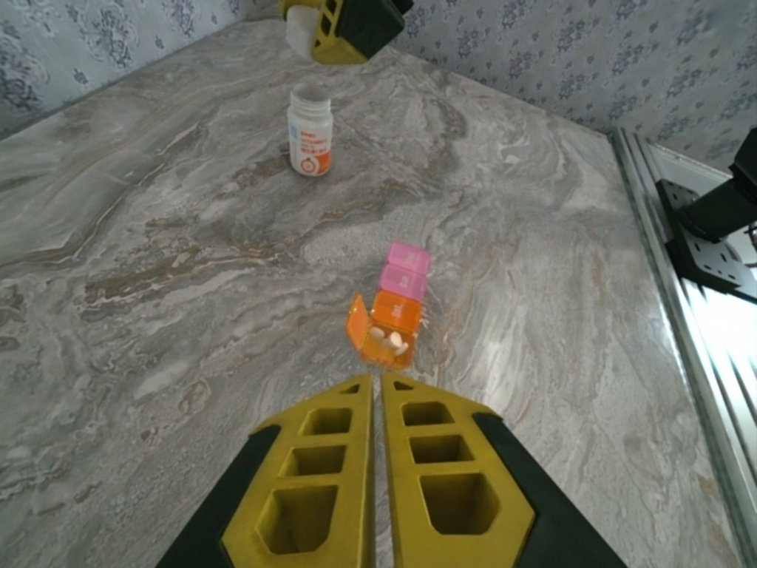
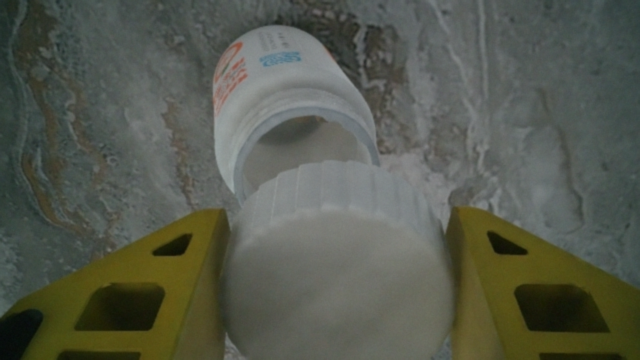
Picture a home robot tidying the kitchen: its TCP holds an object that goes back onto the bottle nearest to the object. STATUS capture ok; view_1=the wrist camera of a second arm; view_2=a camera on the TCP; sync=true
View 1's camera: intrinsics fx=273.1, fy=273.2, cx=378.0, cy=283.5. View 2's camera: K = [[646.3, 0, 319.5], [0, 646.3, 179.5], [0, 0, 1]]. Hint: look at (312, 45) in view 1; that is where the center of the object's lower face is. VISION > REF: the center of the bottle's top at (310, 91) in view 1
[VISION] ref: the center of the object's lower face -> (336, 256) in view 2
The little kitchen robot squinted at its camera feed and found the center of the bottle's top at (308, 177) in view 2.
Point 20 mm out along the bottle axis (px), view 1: (311, 66)
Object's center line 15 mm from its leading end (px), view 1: (315, 23)
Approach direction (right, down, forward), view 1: [-0.22, 0.49, 0.84]
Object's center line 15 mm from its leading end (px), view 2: (337, 308)
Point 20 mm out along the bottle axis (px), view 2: (322, 216)
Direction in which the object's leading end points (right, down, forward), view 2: [0.02, -0.48, 0.88]
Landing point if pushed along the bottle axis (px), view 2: (309, 181)
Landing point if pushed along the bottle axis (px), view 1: (311, 91)
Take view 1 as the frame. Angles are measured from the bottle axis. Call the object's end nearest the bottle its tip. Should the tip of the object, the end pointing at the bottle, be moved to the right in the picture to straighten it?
Yes
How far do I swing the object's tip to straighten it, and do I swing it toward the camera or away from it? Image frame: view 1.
7°, toward the camera
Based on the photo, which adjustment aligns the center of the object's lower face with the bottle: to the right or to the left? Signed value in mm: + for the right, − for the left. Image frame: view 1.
-0.6
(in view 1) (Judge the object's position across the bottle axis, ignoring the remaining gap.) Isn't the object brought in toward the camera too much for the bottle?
No
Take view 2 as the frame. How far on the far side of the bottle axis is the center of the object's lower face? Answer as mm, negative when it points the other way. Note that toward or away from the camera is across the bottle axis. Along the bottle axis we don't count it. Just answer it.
0.9
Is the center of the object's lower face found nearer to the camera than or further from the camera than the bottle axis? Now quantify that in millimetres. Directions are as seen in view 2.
Further, 0.9 mm
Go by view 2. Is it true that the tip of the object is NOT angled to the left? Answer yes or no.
yes
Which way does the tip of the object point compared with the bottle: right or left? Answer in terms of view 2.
Right
